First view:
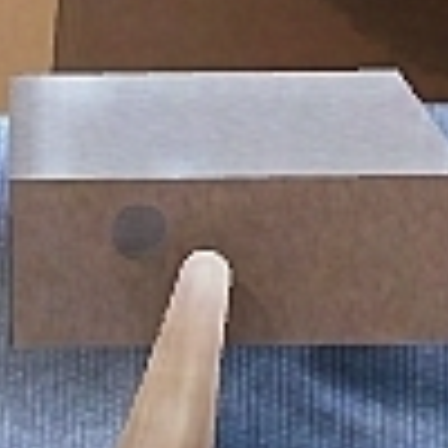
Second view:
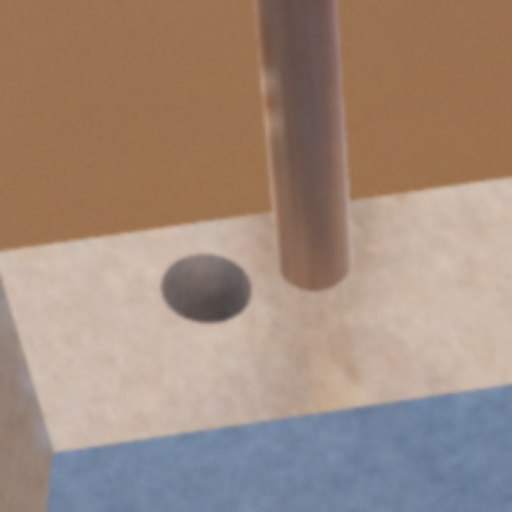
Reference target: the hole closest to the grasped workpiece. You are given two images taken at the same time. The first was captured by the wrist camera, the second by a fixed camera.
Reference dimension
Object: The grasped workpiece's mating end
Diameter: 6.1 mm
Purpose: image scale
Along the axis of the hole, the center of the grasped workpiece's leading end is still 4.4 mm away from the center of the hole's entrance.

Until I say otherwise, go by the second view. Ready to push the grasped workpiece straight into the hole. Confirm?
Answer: Not yet. Tilt the grasped workpiece's rear end 8° right and 4° closer to the camera, pivoting on its leading end. Shift the grasped workpiece 8.1 mm left and 1.2 mm farther from the camera. Then slide it straight in.
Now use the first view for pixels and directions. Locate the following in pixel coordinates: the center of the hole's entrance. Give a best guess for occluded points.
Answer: (140,232)
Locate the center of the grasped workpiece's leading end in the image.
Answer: (205,274)
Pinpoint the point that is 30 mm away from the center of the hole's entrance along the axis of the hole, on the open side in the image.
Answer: (153,305)
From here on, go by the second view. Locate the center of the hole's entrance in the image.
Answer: (206,288)
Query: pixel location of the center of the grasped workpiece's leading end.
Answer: (316,274)
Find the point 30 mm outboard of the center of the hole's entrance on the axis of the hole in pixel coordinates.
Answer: (233,23)
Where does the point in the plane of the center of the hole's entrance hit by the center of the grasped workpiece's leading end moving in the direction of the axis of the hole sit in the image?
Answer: (311,312)
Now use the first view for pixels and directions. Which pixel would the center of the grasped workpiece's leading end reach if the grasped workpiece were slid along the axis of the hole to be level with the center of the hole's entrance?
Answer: (202,263)
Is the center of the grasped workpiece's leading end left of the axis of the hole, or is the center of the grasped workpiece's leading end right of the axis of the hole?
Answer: right
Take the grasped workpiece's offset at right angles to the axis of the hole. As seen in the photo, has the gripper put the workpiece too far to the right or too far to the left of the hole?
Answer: It has put it too far to the right.
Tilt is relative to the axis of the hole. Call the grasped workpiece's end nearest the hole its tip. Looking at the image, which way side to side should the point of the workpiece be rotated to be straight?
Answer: Left
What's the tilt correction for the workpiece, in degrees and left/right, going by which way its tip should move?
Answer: 4° left
